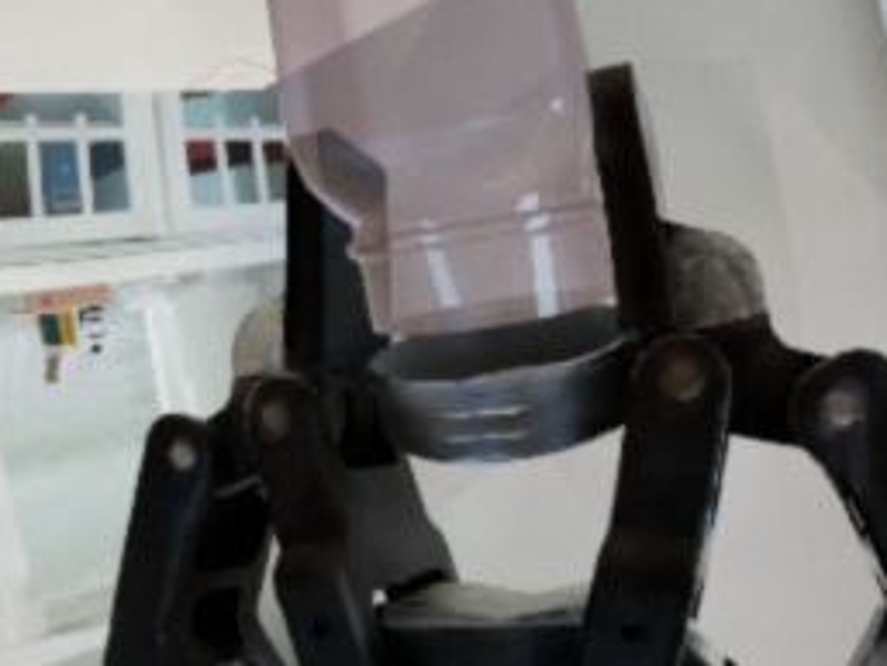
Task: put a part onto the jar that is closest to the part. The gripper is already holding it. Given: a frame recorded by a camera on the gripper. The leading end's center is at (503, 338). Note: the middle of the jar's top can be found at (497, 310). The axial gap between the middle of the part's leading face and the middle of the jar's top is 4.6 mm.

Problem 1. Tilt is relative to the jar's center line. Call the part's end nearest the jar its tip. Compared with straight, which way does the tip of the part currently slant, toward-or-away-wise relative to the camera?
Toward the camera
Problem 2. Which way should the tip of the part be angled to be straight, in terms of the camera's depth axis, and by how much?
Away from the camera, 5°
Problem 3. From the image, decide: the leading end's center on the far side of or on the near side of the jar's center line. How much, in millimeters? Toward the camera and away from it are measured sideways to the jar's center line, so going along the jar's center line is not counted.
Unclear from this view: probably between 7 mm to the near side and 13 mm to the far side. I'd look again from closer, or from another side.
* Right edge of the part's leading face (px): (644, 311)
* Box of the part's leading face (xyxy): [362, 302, 645, 385]
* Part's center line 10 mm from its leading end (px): (513, 399)
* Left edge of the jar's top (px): (374, 329)
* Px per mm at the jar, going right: 6.7
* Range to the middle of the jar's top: 11.8 cm
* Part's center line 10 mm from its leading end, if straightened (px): (513, 401)
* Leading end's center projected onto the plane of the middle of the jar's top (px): (498, 309)
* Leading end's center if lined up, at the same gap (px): (501, 340)
